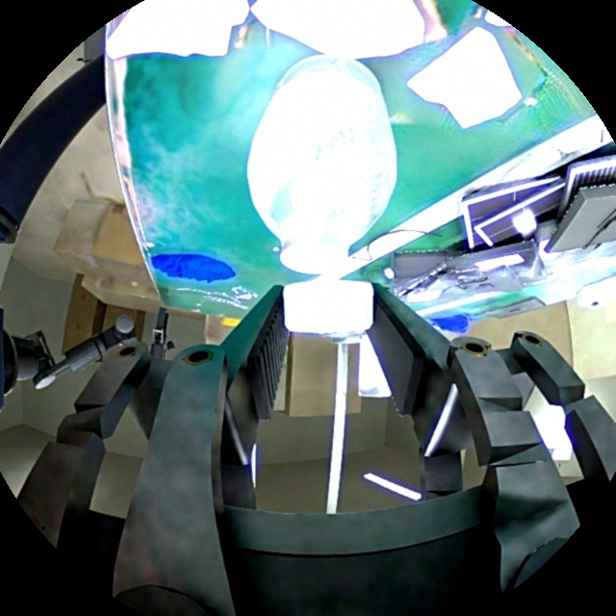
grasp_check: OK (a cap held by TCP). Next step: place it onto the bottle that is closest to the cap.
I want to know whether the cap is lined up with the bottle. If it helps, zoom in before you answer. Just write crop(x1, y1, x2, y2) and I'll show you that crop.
crop(250, 210, 430, 390)
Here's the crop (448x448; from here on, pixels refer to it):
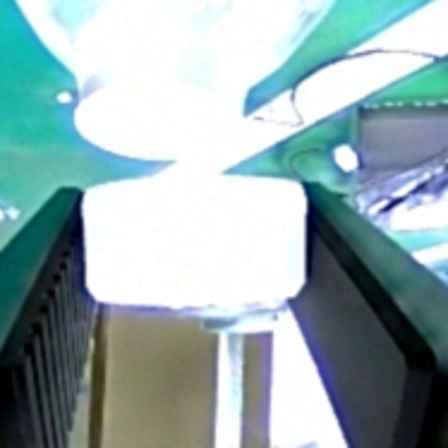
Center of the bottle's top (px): (159, 125)
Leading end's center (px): (193, 191)
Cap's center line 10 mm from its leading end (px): (195, 252)
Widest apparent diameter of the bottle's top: 166 px
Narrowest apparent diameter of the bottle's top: 74 px
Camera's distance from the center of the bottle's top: 10.9 cm
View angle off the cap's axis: 83 degrees
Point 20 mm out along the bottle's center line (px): (153, 231)
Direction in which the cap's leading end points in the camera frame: [-0.02, -1.00, 0.03]
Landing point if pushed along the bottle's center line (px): (195, 111)

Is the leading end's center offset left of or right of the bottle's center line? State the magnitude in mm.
6.3 mm right

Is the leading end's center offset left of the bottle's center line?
No

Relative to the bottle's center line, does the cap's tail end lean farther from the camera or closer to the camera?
Farther

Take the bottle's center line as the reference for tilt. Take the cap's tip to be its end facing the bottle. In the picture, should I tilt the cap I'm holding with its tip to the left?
No

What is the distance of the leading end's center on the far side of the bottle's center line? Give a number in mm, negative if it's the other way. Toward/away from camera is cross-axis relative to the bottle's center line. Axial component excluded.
-6.0

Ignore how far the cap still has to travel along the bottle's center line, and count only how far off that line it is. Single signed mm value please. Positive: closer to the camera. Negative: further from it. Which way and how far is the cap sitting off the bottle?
6.0
